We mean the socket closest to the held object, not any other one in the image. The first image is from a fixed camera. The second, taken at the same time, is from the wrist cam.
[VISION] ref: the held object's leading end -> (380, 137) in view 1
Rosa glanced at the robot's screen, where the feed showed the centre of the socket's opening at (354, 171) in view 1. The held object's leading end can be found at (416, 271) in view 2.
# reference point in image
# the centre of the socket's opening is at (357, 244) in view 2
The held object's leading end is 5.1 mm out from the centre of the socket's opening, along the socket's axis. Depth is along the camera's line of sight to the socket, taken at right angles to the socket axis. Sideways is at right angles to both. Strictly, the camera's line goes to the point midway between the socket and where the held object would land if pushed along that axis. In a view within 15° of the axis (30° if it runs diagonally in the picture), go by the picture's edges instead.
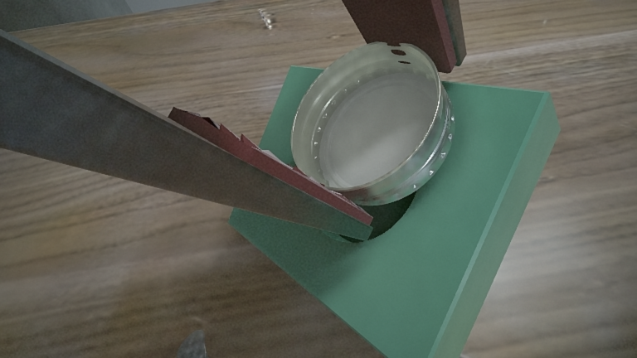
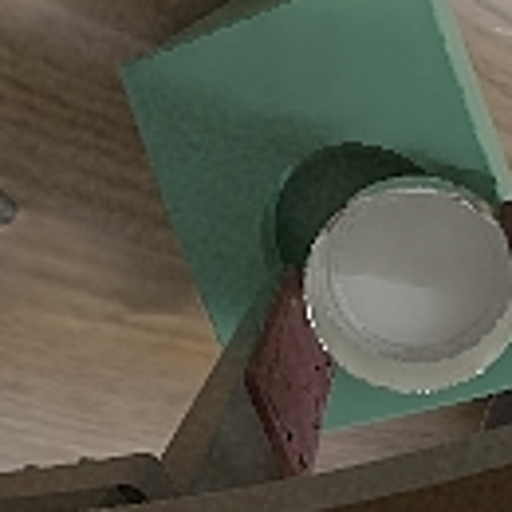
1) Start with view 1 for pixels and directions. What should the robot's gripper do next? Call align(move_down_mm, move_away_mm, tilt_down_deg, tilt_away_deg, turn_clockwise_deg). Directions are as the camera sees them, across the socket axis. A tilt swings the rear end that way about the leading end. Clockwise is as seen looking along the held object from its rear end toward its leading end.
align(11.7, 6.0, 8, 0, 0)
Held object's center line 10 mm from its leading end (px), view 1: (362, 119)
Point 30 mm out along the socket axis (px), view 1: (278, 138)
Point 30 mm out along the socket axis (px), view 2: (312, 293)
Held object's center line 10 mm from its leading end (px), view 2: (413, 288)
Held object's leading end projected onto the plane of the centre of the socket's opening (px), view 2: (421, 263)
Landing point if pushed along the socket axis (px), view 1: (389, 143)
